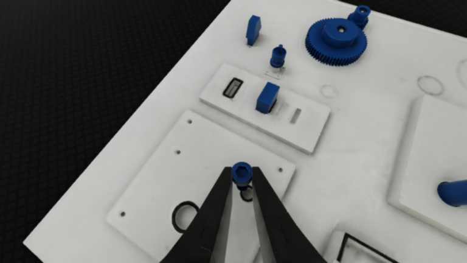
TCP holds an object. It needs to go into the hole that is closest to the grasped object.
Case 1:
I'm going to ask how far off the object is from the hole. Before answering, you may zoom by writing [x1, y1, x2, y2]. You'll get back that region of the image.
[200, 130, 300, 230]
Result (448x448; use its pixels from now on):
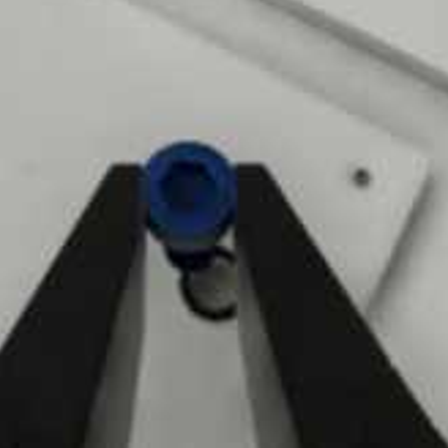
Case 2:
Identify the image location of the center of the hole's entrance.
[215, 283]
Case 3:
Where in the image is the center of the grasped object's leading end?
[190, 247]
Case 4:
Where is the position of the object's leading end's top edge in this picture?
[190, 221]
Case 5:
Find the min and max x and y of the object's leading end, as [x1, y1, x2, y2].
[164, 221, 217, 274]
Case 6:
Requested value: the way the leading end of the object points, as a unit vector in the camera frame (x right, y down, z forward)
[0.05, 0.52, 0.85]
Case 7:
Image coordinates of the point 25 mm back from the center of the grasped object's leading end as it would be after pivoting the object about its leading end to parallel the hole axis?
[190, 220]
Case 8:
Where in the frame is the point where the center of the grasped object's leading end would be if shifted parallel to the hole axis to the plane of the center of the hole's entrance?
[190, 264]
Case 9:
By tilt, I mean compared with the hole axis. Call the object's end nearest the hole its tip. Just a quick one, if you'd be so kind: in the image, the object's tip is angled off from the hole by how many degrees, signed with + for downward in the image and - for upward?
+8°
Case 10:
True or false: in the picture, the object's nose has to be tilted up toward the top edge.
True
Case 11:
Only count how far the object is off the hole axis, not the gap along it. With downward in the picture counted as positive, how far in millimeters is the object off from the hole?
-3.2 mm
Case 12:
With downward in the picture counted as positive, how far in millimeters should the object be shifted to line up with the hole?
+3.2 mm
